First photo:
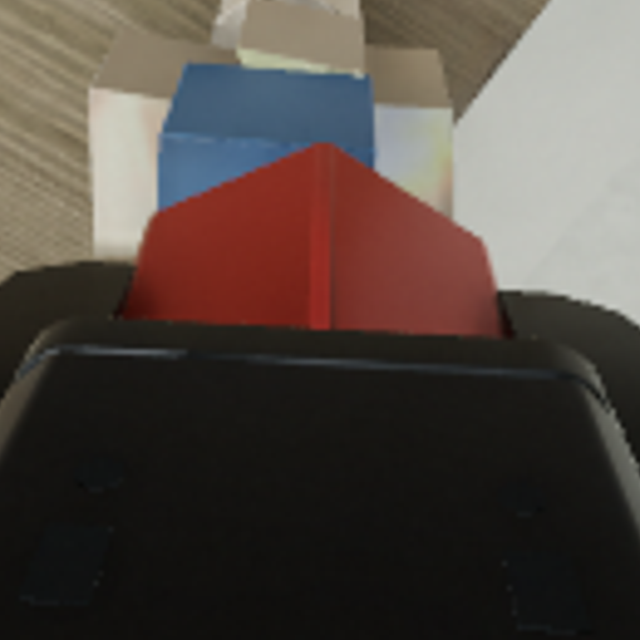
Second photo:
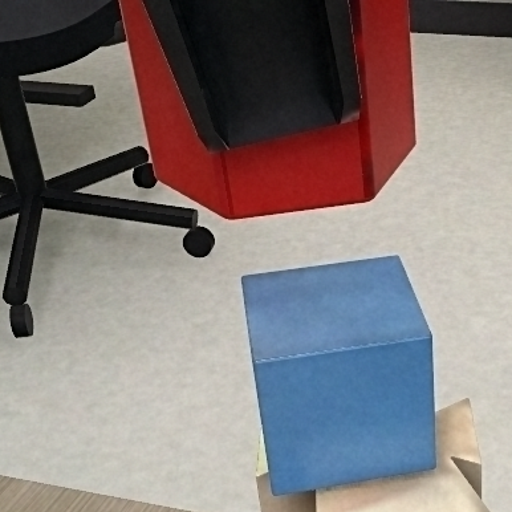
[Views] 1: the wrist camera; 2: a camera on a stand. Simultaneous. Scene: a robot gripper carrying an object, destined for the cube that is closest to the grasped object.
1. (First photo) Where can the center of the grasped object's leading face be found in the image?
(310, 311)

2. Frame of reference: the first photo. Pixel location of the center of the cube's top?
(261, 241)

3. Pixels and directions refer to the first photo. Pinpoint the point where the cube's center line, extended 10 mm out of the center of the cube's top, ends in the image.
(257, 277)

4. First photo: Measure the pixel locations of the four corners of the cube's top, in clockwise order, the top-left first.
(156, 132), (378, 149), (358, 341), (152, 327)

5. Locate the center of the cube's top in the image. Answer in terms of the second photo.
(331, 303)

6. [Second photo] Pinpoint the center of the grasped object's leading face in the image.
(289, 163)

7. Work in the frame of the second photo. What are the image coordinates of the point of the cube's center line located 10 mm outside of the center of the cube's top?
(326, 253)

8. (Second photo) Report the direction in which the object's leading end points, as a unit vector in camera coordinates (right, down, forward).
[0.05, 0.85, 0.53]

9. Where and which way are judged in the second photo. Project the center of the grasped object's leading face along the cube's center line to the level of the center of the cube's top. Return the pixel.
(303, 287)

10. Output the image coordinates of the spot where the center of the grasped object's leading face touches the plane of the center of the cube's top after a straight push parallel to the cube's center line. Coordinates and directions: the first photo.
(314, 218)

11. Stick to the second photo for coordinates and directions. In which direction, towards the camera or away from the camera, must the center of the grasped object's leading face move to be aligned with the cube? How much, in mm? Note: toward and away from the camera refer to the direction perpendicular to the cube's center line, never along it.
Towards, 6.8 mm

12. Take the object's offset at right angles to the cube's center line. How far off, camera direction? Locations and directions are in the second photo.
6.8 mm too far from the camera.

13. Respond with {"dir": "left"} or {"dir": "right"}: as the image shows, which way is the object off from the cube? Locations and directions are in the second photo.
{"dir": "left"}

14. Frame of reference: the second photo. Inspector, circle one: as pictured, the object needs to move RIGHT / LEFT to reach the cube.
Right

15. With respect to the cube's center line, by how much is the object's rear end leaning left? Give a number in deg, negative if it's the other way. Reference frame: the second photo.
1

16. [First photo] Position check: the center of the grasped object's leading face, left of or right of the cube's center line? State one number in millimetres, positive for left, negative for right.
-7.1
